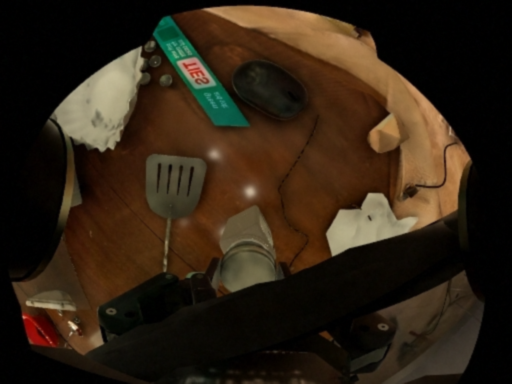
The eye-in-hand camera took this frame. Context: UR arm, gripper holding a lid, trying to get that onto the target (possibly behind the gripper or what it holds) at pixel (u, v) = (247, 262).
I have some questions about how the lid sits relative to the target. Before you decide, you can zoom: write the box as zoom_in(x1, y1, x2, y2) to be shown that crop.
zoom_in(220, 210, 320, 310)
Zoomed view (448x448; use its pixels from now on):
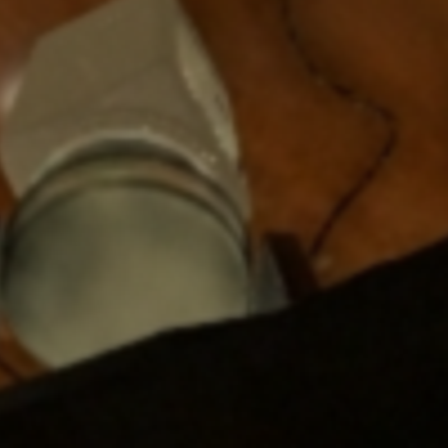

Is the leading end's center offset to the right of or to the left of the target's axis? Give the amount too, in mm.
0.7 mm right

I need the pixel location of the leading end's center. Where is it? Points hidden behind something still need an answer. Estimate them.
[126, 261]

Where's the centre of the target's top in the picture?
[123, 234]

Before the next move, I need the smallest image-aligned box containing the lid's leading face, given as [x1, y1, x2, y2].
[2, 148, 252, 360]

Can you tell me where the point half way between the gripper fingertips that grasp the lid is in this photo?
[125, 267]

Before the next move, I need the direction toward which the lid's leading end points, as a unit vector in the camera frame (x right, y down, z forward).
[-0.01, -0.20, 0.98]

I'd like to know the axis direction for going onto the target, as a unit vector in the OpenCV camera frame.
[-0.02, -0.15, 0.99]

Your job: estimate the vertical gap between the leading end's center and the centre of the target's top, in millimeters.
10.3

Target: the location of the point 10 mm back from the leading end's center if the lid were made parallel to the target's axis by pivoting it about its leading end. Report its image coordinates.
[126, 289]

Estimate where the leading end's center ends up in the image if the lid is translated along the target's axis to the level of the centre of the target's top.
[127, 235]
